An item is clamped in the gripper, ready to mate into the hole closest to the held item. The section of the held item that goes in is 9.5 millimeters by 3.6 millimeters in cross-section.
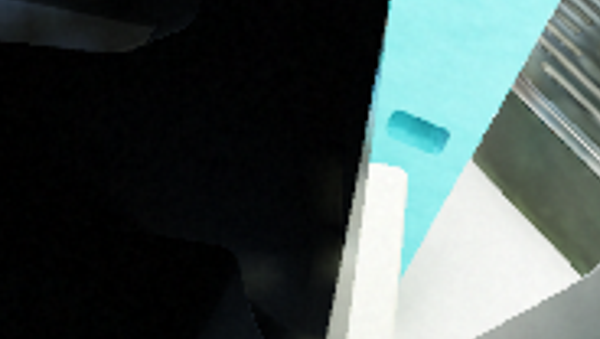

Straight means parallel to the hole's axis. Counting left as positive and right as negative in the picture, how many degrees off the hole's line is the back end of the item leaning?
-6.0°
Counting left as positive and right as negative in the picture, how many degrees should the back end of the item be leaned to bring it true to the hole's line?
6.0°
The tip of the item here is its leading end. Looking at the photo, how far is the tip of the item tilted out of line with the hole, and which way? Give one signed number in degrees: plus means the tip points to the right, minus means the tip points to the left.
-6.0°
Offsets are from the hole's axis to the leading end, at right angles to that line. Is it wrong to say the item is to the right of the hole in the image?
Yes
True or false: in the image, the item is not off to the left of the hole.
False
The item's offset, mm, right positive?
-4.6 mm
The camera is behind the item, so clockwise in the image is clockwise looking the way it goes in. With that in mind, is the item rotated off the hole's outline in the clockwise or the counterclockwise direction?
It's rotated off in the counterclockwise direction.
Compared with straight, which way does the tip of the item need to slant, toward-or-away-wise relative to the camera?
Away from the camera
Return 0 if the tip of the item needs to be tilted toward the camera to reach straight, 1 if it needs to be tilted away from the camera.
1
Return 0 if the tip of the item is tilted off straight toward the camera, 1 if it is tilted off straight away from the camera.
0
